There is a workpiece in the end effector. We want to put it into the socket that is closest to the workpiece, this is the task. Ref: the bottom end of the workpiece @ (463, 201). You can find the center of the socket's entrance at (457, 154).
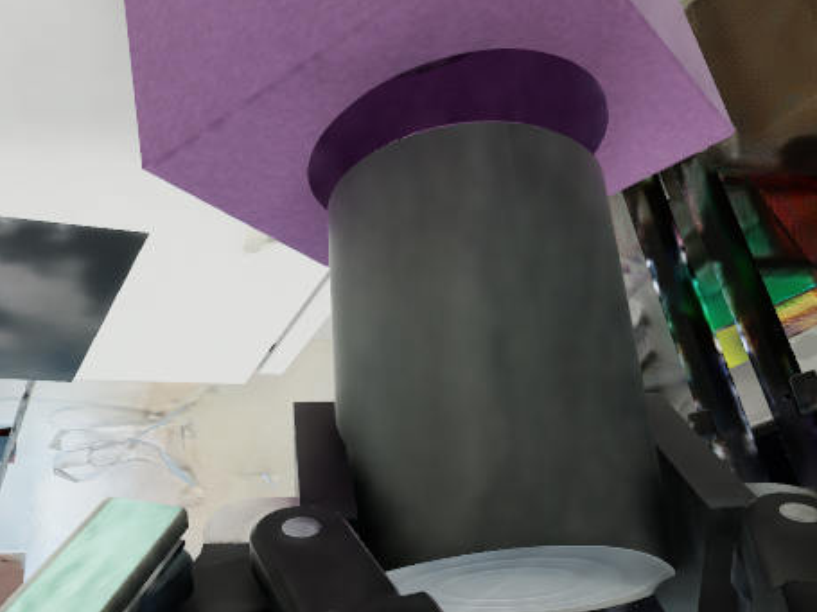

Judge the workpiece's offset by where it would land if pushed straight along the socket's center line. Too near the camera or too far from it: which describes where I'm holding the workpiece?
Too far from it.
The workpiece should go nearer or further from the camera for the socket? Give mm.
Nearer, 5.7 mm.
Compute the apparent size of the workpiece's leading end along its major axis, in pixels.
279 px
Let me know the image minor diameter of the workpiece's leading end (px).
147 px
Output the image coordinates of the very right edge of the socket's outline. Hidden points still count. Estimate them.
(609, 109)
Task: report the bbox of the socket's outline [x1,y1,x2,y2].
[308, 48, 607, 236]
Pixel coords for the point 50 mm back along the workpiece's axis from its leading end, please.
(499, 501)
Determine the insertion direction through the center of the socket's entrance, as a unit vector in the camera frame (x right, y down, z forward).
[-0.15, -0.87, 0.46]
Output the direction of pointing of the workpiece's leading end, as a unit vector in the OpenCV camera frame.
[-0.03, -0.89, 0.45]
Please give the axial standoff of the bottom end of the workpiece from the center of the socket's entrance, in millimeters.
5.1 mm
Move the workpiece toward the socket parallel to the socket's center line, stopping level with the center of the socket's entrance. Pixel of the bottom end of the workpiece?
(456, 175)
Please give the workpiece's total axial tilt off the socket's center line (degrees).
7°
